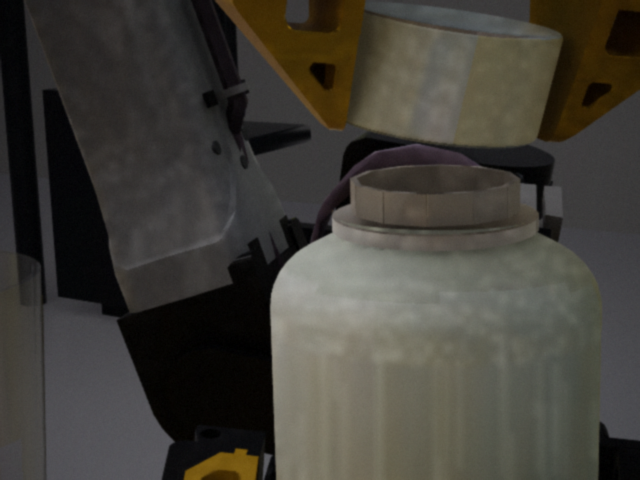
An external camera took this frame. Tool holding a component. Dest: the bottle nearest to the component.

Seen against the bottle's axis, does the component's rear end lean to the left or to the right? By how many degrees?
9.7 degrees right
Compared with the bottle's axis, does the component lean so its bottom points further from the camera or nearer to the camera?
further
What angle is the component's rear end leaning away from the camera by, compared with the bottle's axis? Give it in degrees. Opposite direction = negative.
-2.2
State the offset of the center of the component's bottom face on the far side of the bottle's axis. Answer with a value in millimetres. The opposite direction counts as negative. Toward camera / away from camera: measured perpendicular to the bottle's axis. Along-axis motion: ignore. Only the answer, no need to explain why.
0.3
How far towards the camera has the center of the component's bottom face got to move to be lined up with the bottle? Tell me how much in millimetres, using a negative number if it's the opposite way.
0.3
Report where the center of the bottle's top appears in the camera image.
(433, 178)
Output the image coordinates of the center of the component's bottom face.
(432, 127)
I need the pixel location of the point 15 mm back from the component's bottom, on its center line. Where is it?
(444, 57)
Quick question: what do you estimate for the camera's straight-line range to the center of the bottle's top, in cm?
26.5 cm
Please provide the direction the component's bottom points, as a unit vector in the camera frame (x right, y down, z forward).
[-0.14, 0.95, 0.27]
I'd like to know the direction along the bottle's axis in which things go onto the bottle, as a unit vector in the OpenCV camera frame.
[0.03, 0.97, 0.22]
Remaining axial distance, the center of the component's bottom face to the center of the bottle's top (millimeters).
11.0 mm
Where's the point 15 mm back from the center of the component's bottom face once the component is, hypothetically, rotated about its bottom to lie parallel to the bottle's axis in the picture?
(432, 55)
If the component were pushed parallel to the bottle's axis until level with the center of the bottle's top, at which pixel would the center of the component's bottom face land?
(433, 178)
